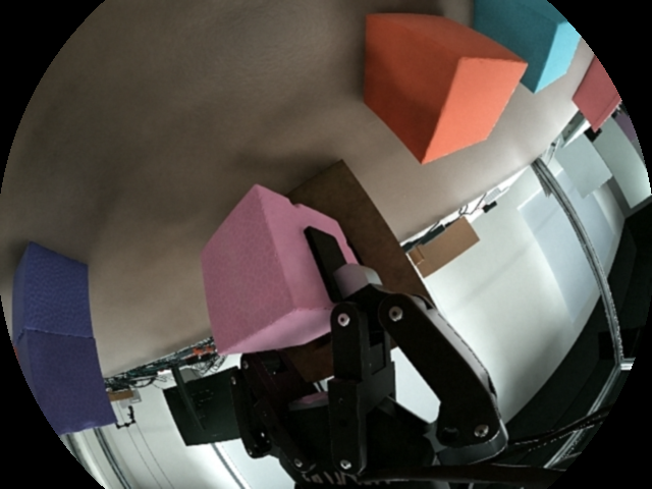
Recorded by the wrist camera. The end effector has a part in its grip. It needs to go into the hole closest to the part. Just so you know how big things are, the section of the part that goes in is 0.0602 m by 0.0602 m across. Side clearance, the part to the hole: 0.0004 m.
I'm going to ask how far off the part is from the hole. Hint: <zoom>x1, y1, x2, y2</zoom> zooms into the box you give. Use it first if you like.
<zoom>180, 120, 480, 420</zoom>
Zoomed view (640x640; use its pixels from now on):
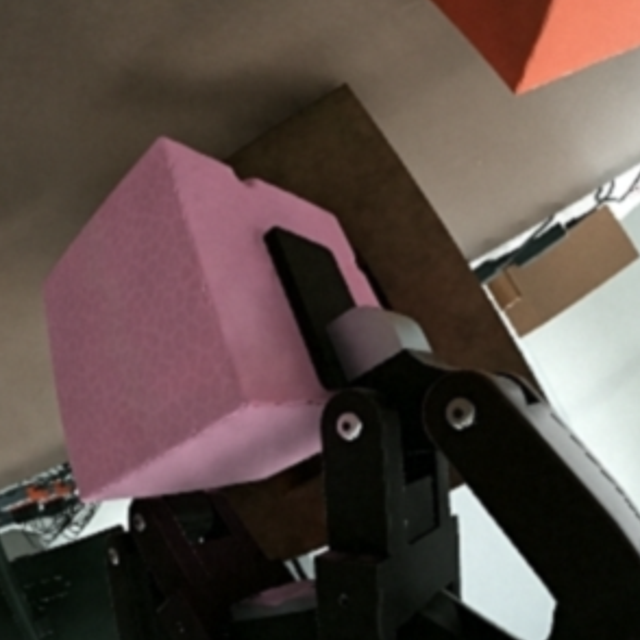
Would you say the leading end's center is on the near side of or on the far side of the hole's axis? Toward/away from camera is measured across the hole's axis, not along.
far side
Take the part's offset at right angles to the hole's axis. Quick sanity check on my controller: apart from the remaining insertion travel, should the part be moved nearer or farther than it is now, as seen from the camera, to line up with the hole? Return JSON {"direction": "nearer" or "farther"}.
{"direction": "nearer"}
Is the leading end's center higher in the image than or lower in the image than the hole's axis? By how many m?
0.007 m higher
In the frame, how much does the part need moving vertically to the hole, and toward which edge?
7 mm, toward the bottom edge
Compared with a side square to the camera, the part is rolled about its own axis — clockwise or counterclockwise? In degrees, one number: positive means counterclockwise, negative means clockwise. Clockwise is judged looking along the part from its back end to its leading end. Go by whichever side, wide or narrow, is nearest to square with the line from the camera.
32
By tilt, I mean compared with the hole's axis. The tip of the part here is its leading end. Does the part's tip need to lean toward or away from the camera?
It needs to lean away from the camera.
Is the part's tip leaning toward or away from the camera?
It's leaning toward the camera.
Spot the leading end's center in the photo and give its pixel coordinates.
(298, 351)
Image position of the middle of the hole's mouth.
(320, 374)
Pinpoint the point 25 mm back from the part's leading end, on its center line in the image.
(239, 346)
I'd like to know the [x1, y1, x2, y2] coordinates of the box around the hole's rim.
[207, 245, 451, 496]
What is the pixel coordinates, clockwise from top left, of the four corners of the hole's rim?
(207, 336), (357, 245), (451, 413), (282, 496)
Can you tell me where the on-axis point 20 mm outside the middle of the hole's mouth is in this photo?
(300, 375)
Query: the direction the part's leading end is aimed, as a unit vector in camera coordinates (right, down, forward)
[0.58, 0.18, 0.79]
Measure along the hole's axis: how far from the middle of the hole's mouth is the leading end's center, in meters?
Hard to tell at this size: roughly 0.003 to 0.019 m. A closer look would settle it.
